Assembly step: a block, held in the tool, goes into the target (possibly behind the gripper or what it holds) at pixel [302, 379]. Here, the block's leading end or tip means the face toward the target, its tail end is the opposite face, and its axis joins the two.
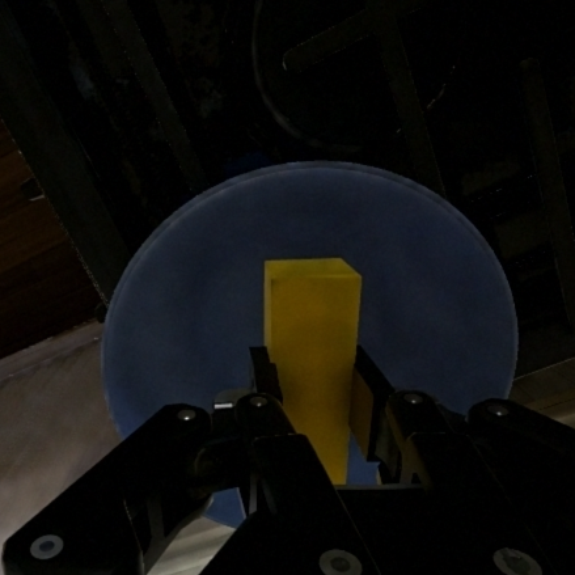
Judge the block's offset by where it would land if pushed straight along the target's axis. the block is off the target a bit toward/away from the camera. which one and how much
toward, 15.0 mm
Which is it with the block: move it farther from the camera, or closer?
Move it farther from the camera, 15.0 mm.
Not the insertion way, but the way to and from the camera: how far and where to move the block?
15.0 mm farther from the camera
